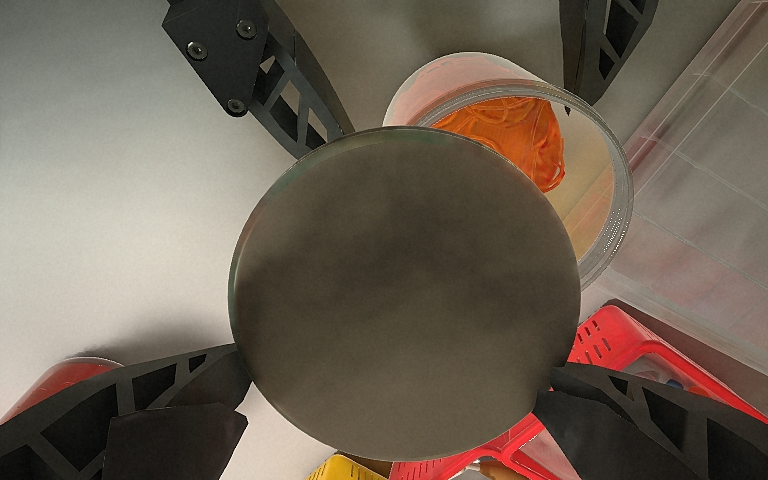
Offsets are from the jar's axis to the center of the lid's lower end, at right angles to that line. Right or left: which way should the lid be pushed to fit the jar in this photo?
It should be pushed to the right.
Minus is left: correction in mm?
32 mm
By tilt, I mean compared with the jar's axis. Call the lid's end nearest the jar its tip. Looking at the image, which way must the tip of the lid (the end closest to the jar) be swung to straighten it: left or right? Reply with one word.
right
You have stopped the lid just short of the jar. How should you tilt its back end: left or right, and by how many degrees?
Left, 4°
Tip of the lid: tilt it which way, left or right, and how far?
4° to the right
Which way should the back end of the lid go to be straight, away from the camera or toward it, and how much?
Away from the camera, 14 degrees.
